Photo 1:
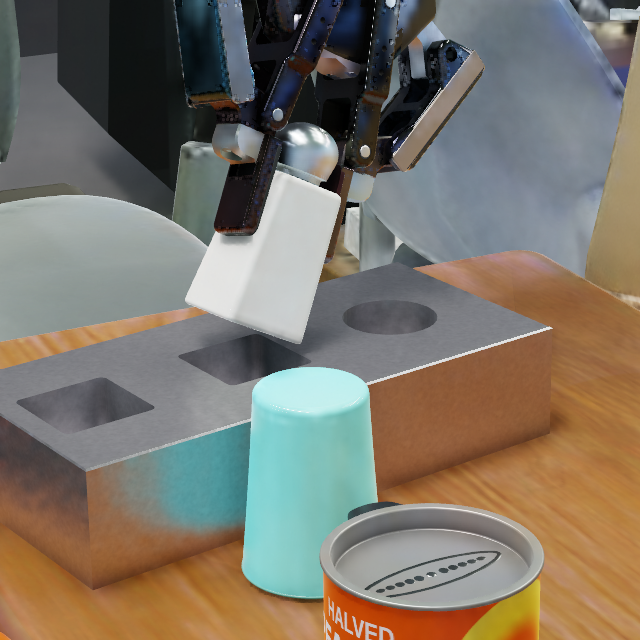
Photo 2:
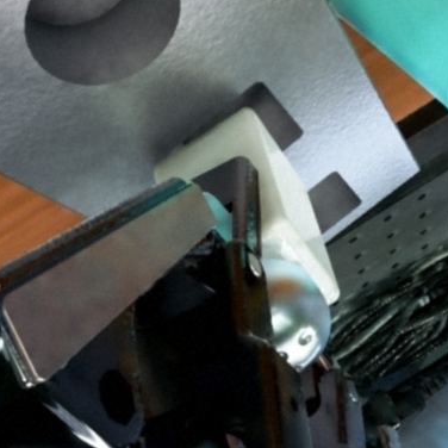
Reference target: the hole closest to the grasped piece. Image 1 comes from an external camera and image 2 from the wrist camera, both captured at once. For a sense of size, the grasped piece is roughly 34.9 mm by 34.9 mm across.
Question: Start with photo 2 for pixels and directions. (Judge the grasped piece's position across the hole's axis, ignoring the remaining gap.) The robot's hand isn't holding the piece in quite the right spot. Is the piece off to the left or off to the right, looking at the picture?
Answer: It's off to the left.
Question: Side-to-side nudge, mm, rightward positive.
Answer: 7.7 mm
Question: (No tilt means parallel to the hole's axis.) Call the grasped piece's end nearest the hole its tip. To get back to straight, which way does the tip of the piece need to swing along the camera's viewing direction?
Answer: Toward the camera
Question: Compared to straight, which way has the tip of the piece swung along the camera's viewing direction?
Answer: Away from the camera
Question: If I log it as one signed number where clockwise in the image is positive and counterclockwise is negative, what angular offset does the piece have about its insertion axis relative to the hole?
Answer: 4°
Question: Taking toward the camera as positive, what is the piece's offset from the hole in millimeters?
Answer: 2.9 mm
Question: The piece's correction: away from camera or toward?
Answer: Away from the camera.
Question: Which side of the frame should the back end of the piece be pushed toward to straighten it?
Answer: Right
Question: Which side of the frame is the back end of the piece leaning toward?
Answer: Left
